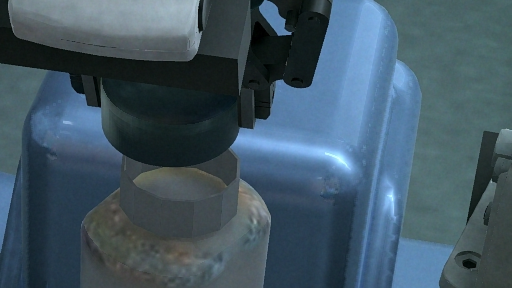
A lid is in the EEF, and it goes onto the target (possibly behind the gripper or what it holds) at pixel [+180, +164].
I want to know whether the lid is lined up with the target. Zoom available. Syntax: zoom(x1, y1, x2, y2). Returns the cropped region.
zoom(0, 0, 270, 270)
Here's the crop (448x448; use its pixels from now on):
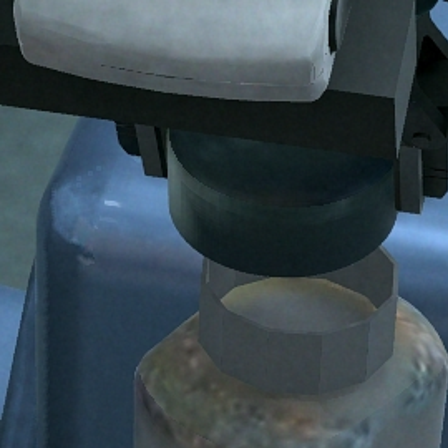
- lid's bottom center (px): (283, 202)
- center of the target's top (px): (300, 273)
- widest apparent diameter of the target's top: 199 px
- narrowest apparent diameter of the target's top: 119 px
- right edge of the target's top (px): (400, 278)
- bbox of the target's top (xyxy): [200, 214, 399, 335]
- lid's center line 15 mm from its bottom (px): (284, 158)
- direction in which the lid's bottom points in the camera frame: [-0.05, 0.76, 0.65]
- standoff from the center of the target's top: 30.0 mm
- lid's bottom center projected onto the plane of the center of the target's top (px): (278, 292)
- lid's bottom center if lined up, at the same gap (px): (305, 183)
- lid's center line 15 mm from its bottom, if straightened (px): (285, 156)

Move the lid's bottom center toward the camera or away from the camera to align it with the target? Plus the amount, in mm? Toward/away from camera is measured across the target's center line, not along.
away, 9.4 mm

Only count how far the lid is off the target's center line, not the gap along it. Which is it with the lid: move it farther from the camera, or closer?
Move it farther from the camera, 9.4 mm.

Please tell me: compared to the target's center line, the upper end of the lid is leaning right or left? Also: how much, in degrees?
left, 1°

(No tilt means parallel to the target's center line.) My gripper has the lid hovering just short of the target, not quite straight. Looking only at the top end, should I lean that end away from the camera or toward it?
Away from the camera.
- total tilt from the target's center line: 4°
